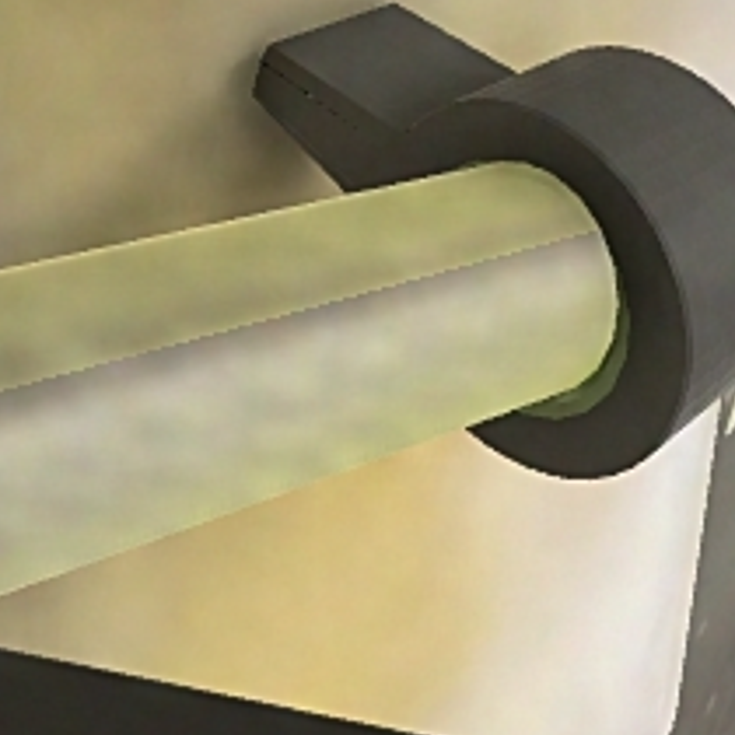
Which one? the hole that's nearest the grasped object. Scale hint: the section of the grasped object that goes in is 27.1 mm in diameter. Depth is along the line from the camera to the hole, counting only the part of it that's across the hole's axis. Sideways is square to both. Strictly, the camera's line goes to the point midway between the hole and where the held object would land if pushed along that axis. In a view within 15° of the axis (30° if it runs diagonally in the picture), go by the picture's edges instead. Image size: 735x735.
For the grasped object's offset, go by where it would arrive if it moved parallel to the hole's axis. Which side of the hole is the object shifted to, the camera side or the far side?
The camera side, 5.1 mm.

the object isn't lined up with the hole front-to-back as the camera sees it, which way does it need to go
back, away from the camera

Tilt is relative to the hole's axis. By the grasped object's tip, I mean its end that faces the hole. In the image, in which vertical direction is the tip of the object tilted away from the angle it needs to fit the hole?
Down

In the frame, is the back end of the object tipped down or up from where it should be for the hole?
up
